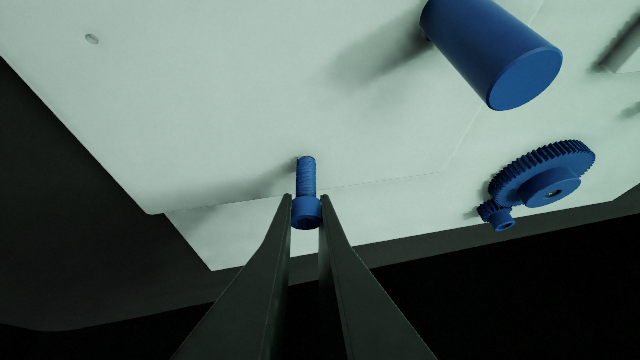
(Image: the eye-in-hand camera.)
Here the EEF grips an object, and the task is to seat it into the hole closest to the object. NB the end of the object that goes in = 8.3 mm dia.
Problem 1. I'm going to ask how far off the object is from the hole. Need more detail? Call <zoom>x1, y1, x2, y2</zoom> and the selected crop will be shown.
<zoom>250, 130, 360, 240</zoom>
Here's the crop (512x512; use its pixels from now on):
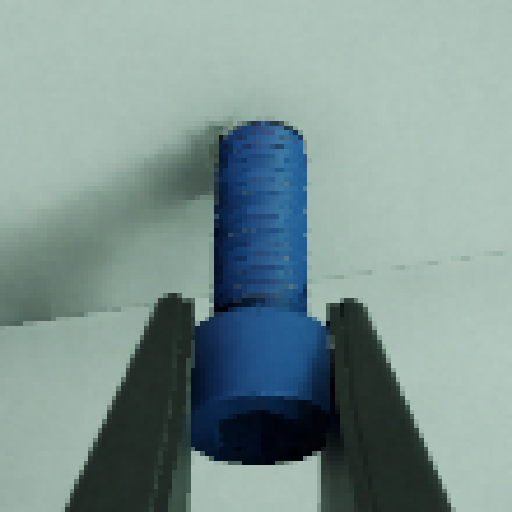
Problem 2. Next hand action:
Swing the object's rear end 9° right, pivoting on its leading end. Move the object 0.0005 m left and 0.0034 m away from the camera. Then guide it straight in.
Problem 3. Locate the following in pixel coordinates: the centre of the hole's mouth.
(256, 154)
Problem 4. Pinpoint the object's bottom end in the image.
(262, 151)
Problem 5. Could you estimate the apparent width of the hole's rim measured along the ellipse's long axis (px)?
96 px
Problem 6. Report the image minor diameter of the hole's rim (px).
62 px
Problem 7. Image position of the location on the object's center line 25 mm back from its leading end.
(262, 396)
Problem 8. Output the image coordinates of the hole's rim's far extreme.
(263, 183)
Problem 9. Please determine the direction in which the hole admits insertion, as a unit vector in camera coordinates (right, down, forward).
[-0.19, -0.79, 0.59]
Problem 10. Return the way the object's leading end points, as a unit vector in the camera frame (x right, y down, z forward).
[-0.03, -0.82, 0.57]
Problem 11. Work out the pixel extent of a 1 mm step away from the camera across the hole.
6.9
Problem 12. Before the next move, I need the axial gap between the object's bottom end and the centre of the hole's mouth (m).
0.0027 m
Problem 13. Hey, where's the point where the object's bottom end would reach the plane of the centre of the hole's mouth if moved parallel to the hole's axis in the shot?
(257, 129)
